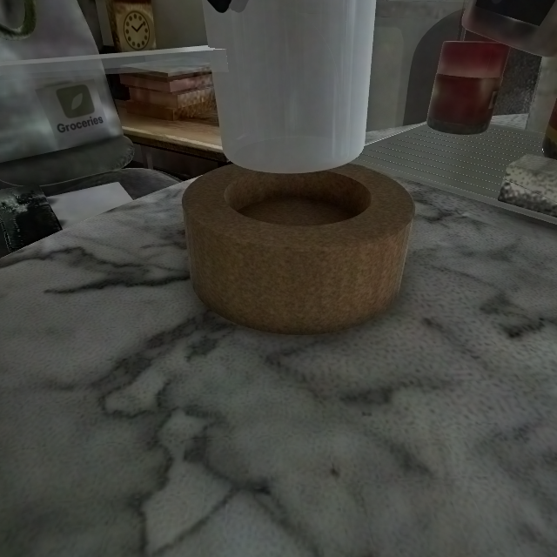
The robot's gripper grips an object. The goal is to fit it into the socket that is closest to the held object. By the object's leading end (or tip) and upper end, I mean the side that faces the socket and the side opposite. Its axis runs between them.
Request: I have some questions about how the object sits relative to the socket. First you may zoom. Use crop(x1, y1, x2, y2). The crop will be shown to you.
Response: crop(110, 0, 430, 320)
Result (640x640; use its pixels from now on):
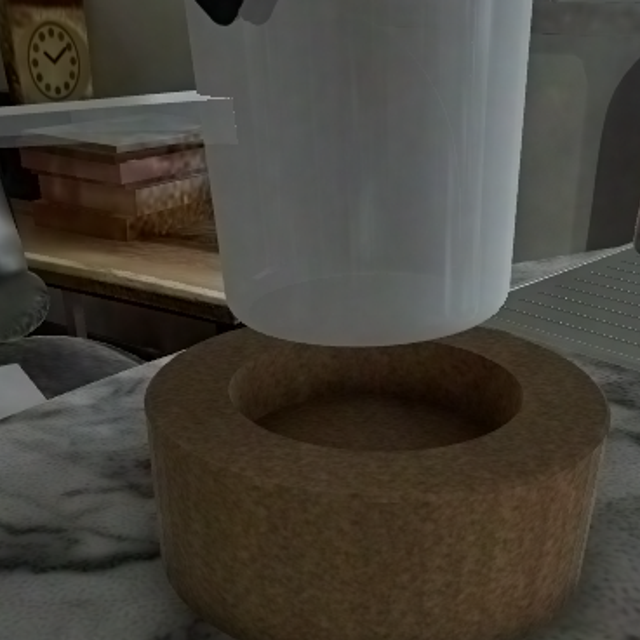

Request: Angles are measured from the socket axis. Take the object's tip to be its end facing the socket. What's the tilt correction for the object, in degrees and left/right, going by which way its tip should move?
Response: 3° left

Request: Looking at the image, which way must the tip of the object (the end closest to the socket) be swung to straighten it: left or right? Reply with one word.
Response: left
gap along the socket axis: 14.7 mm
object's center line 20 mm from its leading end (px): (364, 171)

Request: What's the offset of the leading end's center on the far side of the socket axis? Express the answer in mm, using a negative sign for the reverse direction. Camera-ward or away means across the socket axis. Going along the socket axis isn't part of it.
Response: -2.9
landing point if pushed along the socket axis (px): (364, 392)
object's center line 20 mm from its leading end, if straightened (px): (371, 171)
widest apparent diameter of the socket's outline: 294 px
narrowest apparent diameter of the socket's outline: 115 px
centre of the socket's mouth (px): (376, 385)
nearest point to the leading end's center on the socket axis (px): (379, 300)
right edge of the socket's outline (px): (524, 390)
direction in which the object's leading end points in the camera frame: [0.04, 0.84, 0.54]
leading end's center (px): (367, 306)
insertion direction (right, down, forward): [-0.02, 0.84, 0.55]

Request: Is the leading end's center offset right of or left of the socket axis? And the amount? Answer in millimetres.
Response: 2.0 mm left
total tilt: 3 deg
